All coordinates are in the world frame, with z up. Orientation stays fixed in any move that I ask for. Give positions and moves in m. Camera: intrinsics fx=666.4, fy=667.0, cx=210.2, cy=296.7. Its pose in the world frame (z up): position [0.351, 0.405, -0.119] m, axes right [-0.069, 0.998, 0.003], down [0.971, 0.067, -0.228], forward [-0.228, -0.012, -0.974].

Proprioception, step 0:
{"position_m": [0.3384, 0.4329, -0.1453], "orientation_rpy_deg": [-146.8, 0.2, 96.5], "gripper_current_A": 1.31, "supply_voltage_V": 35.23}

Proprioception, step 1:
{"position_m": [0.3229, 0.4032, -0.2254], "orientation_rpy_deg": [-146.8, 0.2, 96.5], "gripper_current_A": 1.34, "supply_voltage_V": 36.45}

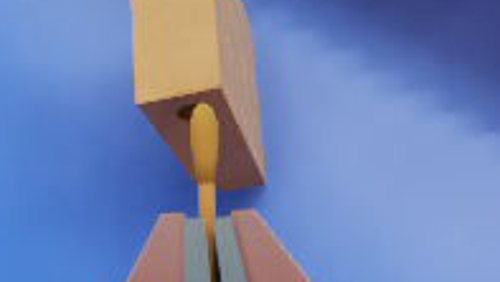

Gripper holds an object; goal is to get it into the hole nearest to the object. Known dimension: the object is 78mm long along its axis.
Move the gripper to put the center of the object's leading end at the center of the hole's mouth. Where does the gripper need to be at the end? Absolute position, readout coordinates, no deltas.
[0.3199, 0.4013, -0.2340]
